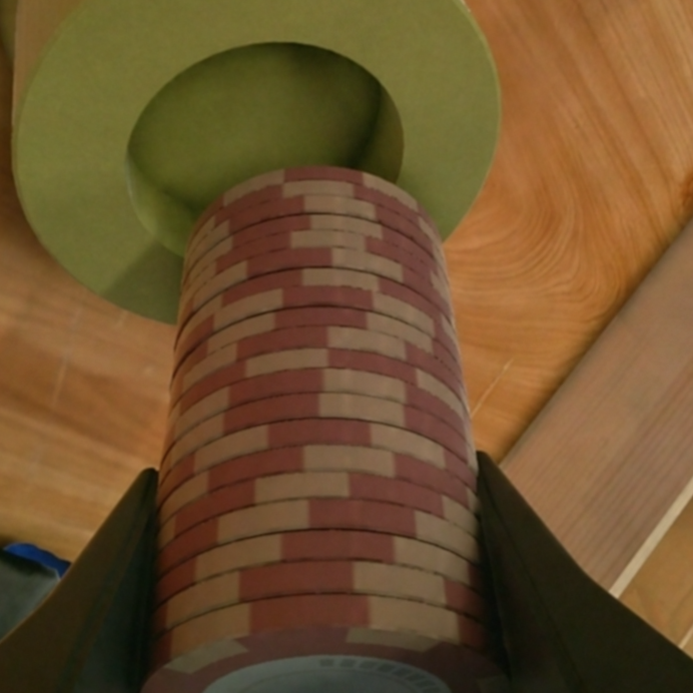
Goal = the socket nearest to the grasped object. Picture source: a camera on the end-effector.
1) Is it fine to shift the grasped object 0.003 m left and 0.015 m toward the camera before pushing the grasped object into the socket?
No. Tilt the grasped object's rear end 10° right and 2° away from the camera, pivoting on its leading end. Then make that move, and guide it straight in.
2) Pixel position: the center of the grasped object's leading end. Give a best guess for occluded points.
(314, 267)
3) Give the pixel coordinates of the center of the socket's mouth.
(267, 169)
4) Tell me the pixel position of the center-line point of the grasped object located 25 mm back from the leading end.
(317, 396)
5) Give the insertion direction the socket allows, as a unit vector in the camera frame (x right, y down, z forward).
[-0.20, -0.73, 0.66]
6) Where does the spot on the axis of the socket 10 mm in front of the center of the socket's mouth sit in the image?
(279, 213)
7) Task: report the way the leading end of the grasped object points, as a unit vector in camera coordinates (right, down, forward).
[-0.02, -0.74, 0.68]
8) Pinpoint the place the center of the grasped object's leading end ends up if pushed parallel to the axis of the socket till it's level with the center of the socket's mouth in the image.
(305, 237)
